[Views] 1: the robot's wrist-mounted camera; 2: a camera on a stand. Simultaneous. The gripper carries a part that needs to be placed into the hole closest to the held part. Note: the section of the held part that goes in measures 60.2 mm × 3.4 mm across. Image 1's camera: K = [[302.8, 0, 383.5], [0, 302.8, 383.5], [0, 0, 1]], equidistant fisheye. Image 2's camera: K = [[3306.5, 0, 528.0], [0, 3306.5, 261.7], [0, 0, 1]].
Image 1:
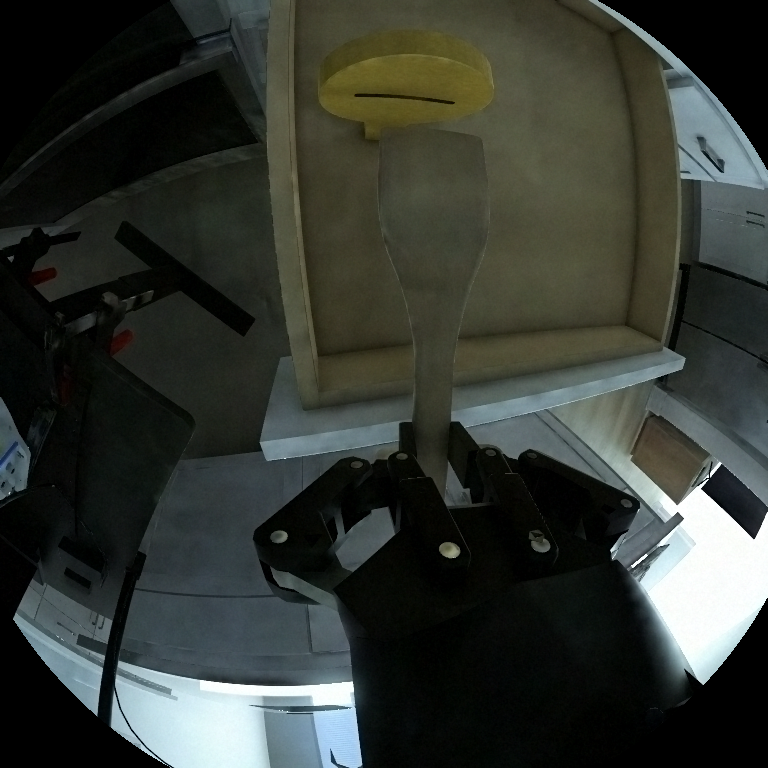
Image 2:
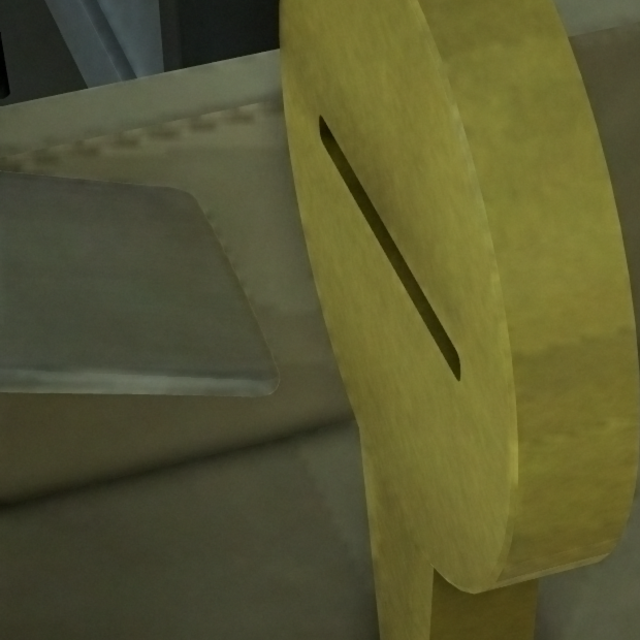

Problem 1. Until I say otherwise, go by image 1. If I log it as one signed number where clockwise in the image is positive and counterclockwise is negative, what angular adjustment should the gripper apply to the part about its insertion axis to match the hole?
10°
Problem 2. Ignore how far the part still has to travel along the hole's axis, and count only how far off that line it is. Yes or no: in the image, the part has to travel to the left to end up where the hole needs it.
Yes
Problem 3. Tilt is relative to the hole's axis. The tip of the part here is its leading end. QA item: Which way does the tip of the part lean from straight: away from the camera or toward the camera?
The tip leans 15° away from the camera.
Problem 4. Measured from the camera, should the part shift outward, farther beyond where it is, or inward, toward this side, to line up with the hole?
Outward
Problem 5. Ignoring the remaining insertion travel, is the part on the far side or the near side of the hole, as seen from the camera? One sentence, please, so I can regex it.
It is on the near side.
